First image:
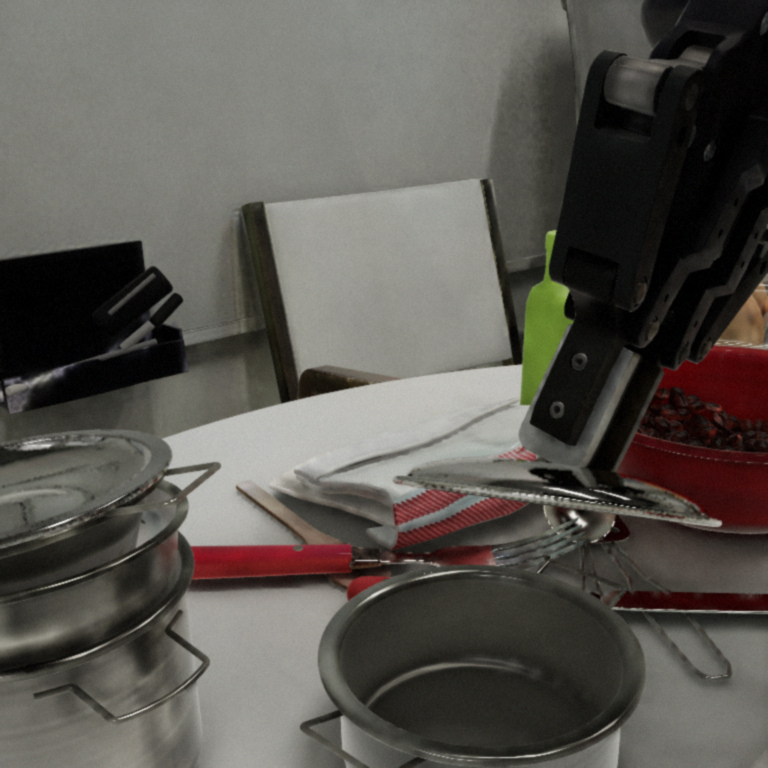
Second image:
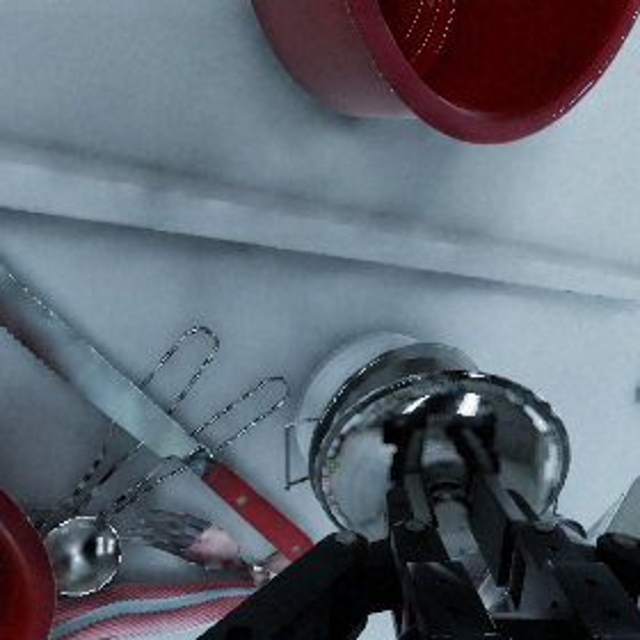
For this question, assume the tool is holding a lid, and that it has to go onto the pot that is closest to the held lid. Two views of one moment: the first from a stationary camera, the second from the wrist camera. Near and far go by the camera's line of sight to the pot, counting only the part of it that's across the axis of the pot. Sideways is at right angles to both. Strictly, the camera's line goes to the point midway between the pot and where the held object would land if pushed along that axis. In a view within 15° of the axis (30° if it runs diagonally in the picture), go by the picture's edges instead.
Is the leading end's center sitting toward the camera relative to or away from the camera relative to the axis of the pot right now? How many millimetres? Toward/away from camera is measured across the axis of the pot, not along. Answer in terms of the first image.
Away, 5.8 mm
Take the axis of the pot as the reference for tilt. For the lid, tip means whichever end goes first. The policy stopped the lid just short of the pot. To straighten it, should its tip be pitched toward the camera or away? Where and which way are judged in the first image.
Its tip should be pitched away from the camera.
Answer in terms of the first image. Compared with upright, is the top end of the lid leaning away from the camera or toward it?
away
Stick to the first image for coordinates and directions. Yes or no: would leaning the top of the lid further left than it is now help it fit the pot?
yes
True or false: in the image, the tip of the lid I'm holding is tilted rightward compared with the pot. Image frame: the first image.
False
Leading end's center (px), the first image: [550, 505]
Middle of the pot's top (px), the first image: [479, 644]
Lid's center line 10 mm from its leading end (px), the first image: [554, 472]
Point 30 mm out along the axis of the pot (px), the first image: [480, 559]
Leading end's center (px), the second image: [440, 477]
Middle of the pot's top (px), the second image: [407, 445]
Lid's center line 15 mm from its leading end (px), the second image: [445, 506]
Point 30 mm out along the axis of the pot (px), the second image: [442, 478]
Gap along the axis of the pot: 45.8 mm
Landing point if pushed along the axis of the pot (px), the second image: [382, 423]
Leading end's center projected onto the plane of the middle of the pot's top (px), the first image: [545, 638]
